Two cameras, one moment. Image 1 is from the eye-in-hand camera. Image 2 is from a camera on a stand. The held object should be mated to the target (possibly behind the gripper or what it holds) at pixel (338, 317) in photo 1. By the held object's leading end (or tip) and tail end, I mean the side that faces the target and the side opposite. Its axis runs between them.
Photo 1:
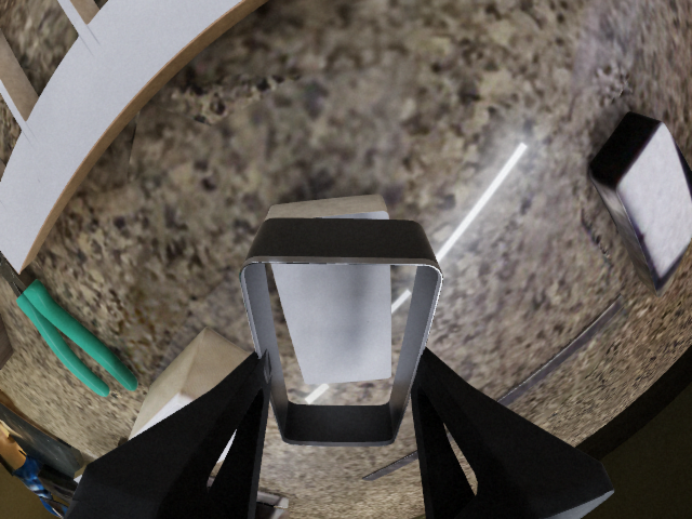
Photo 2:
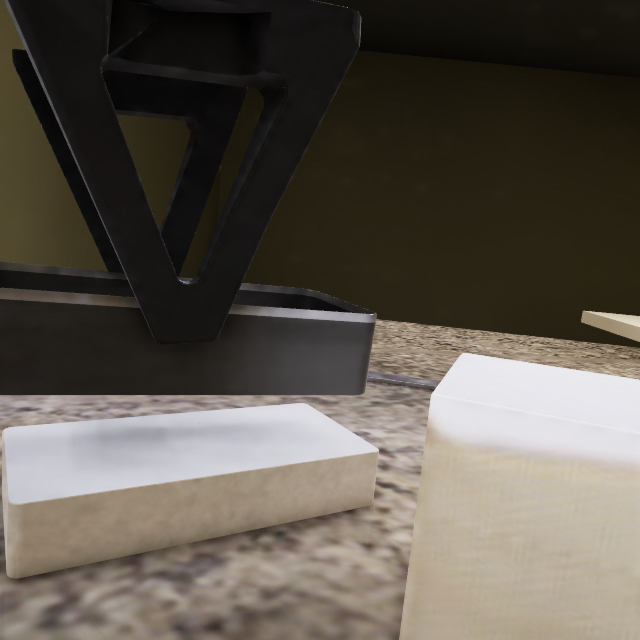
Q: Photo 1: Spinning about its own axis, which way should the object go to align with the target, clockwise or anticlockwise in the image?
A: It should go anticlockwise.
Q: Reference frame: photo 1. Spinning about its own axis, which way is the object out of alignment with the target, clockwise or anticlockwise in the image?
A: It's out clockwise.
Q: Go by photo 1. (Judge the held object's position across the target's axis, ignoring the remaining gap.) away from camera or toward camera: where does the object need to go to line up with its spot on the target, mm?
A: away from camera, 8.7 mm
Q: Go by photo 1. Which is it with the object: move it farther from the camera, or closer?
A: Move it farther from the camera, 8.7 mm.
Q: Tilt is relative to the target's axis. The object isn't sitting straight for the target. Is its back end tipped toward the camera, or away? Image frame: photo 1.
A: Away
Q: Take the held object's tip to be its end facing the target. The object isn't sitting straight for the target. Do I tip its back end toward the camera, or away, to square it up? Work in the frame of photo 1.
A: Toward
